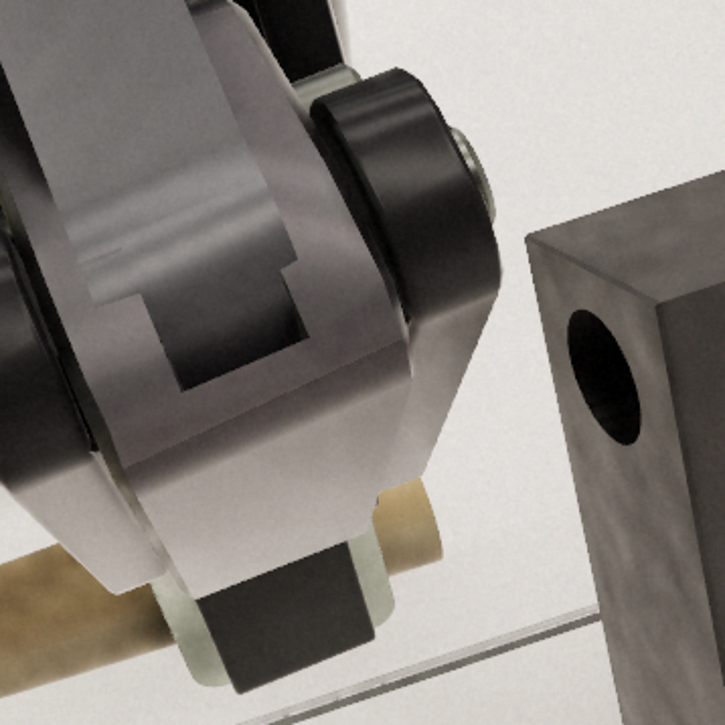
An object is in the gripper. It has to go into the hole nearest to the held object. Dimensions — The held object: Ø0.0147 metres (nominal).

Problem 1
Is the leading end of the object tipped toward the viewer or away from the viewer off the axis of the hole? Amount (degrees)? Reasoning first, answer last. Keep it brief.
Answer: Leading end at [414, 491]
30 mm back along its center line: [136, 585]
If it were straight, that would be at [137, 583]
The difference has a component of 3.0 px away from the viewer
At about 0.92 px/mm, that's 3.0 / 0.92 = 3.3 mm
Its rear end leans asin(3.3 / 30) = 6° that way, so its leading end points toward the viewer
Answer: Toward, 6 deg
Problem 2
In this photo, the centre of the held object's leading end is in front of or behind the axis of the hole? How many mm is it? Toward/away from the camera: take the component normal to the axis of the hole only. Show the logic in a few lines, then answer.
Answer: Leading end at [414, 491], hole at [603, 377]
Gap along the axis ≈ 26.6 mm
Pushed straight in, it lands at [656, 411]
Its miss has a component of 37.3 px toward the viewer
Scale that way ≈ 3.68 px/mm
Offset = 37.3 / 3.68 = 10.1 mm
Answer: In front, 10.1 mm
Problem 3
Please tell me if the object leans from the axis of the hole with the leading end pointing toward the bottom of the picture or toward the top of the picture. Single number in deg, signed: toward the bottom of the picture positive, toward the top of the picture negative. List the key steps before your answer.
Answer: Leading end at [414, 491]
30 mm back along its center line: [136, 585]
If it were straight, that would be at [137, 583]
The difference has a component of 2.0 px toward the bottom of the picture
At about 9.91 px/mm, that's 2.0 / 9.91 = 0.2 mm
Its rear end leans asin(0.2 / 30) = 0° that way
Answer: 0
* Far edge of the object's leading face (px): [404, 493]
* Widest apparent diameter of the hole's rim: 144 px
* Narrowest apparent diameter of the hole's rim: 54 px
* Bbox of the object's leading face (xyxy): [387, 423, 443, 560]
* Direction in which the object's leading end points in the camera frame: [0.94, -0.33, -0.07]
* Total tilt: 6 deg
